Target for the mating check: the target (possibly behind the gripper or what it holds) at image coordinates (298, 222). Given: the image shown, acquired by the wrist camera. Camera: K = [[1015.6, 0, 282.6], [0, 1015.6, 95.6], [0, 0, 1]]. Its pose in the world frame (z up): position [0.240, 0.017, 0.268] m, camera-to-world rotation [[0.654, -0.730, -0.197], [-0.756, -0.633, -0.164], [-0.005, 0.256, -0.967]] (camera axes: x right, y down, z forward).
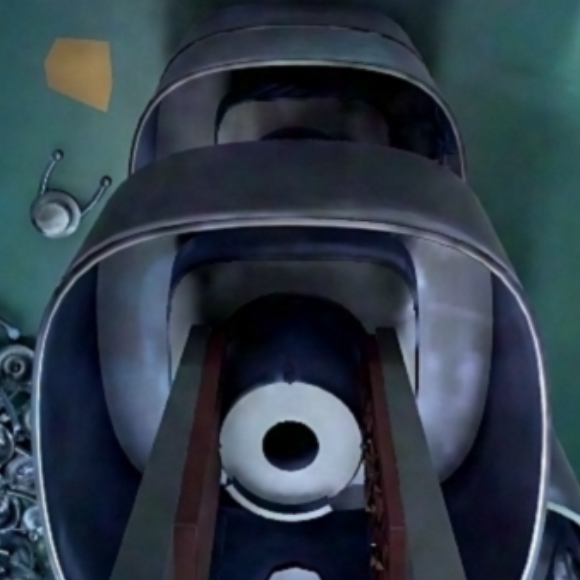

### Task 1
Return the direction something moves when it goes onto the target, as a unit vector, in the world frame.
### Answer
[0.00, 0.00, -1.00]
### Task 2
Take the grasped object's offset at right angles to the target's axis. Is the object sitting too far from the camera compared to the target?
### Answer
Yes
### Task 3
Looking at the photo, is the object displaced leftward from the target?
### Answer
Yes
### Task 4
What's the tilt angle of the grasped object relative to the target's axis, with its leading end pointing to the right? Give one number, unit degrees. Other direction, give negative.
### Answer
1
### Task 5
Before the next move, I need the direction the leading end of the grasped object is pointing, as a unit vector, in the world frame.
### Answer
[0.01, -0.02, -1.00]
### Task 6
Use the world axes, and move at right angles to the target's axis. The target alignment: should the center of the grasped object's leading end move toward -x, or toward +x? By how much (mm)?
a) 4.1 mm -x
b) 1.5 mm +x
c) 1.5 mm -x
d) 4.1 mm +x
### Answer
d
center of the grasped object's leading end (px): [294, 335]
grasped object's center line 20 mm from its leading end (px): [292, 388]
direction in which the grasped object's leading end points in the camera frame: [0.03, -0.25, 0.97]
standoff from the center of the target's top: 48.5 mm
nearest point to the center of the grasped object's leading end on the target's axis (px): [300, 315]
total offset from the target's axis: 4.5 mm
